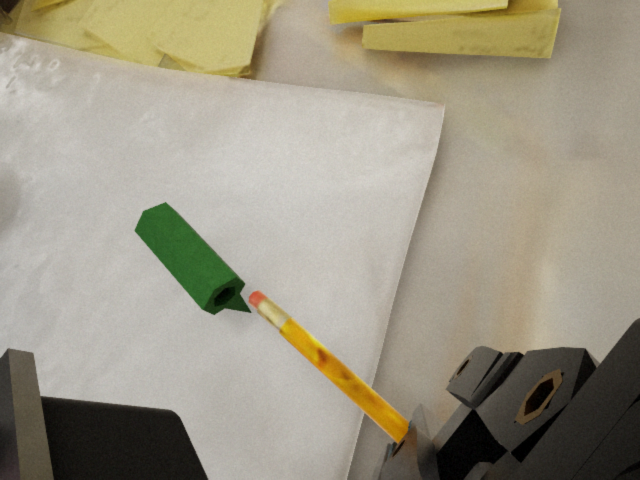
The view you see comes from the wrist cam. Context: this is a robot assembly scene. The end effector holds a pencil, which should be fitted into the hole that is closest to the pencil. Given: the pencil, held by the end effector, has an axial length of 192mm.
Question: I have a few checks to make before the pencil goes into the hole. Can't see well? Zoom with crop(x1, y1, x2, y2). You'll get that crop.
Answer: crop(200, 260, 330, 390)
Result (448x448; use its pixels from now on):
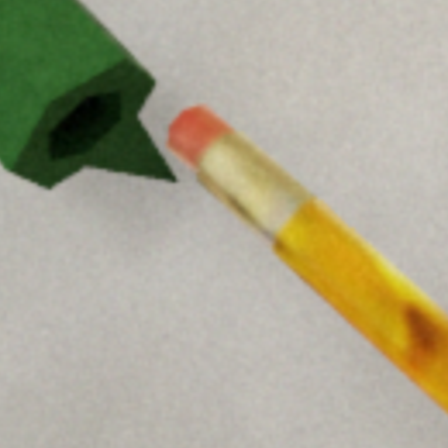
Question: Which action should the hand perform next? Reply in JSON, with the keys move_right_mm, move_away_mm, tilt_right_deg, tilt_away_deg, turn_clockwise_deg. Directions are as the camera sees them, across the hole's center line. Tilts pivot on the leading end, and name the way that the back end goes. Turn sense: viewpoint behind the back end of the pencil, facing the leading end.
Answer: {"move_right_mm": -8.5, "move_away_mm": 0.6, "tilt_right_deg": -4, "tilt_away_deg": -3, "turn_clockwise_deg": 0}
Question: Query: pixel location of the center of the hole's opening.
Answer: (86, 125)
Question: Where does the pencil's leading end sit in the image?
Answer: (180, 120)
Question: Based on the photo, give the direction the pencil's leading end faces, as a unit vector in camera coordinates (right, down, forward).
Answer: [-0.74, -0.59, 0.32]
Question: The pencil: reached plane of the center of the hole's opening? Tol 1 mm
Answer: no
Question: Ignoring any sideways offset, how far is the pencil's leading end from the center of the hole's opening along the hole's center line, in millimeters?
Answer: 8 mm
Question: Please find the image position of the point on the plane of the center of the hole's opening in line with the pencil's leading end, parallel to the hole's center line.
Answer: (138, 75)
